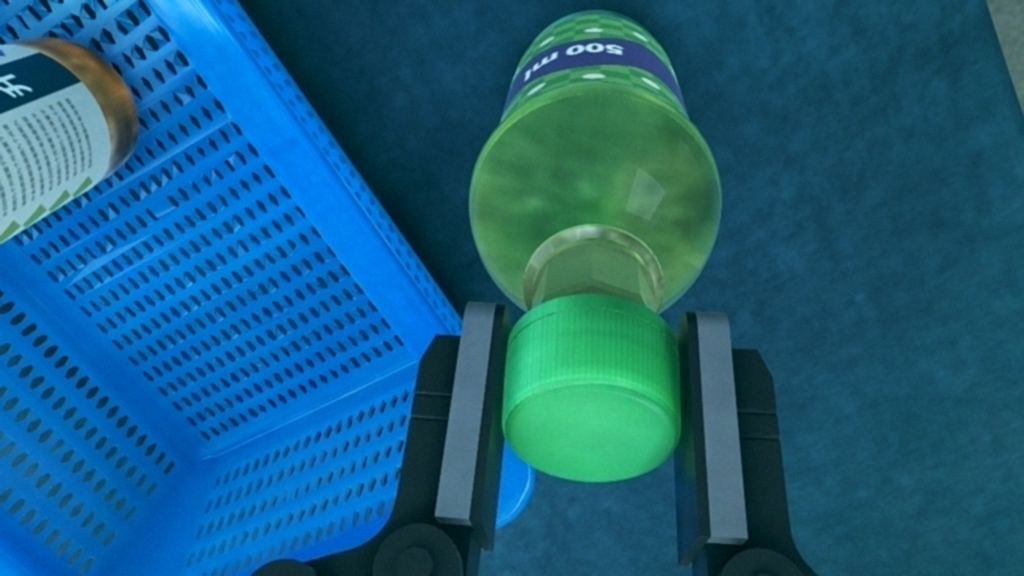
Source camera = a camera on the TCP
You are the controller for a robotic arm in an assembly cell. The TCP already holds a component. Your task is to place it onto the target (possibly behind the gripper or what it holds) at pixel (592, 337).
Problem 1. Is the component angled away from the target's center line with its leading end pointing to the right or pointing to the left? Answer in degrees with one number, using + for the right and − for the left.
0.8

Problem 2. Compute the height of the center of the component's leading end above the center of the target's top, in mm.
9.5 mm

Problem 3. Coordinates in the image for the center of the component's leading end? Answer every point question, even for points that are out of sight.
(591, 352)

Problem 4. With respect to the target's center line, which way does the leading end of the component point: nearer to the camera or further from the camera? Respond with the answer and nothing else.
Nearer

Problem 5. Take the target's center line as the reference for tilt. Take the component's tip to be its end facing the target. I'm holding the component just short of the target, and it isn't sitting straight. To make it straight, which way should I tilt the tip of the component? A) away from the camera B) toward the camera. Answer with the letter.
A

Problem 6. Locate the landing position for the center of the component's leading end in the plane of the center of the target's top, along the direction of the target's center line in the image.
(591, 324)

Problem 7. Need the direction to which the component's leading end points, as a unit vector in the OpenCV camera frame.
[0.09, -0.70, 0.71]

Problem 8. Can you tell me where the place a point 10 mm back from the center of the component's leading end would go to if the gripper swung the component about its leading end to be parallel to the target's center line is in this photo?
(591, 385)

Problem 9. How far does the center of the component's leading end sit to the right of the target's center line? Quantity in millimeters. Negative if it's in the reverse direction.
-0.1

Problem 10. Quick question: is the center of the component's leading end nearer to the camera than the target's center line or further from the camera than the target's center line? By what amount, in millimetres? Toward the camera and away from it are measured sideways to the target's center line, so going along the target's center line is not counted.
Nearer, 2.9 mm

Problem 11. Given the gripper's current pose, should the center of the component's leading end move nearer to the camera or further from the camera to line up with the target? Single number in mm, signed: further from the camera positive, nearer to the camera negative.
2.9

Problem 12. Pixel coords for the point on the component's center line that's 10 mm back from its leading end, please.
(590, 397)
